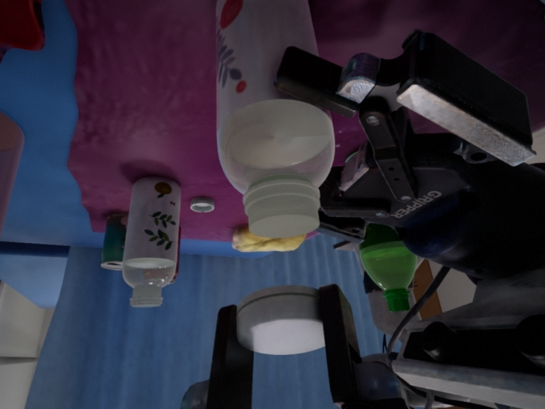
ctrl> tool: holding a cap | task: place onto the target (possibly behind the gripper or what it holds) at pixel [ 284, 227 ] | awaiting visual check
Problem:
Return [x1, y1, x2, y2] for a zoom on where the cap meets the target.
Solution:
[200, 140, 430, 370]
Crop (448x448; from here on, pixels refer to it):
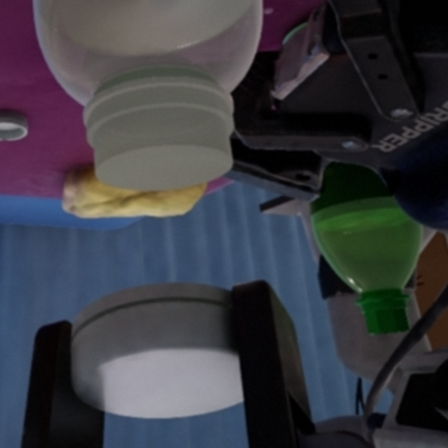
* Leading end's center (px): [165, 328]
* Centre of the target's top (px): [163, 170]
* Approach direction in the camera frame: [-0.07, -0.92, 0.39]
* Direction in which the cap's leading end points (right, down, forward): [-0.04, -0.73, 0.69]
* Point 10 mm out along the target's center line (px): [167, 208]
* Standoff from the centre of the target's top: 3.89 cm
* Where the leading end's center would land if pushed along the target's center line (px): [151, 155]
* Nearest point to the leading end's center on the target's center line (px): [178, 331]

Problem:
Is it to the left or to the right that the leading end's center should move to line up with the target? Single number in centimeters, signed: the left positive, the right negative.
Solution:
-0.26

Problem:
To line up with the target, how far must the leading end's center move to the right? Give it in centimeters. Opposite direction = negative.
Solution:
+0.26

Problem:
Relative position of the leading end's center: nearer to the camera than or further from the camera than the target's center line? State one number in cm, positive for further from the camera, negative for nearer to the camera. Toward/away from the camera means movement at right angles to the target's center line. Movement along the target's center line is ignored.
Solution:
-1.20

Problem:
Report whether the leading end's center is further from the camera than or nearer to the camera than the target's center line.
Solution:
Nearer

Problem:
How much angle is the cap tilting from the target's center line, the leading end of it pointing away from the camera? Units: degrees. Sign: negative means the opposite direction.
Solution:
+20

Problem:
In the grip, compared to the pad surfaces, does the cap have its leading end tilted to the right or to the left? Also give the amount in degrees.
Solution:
Left, 2 deg
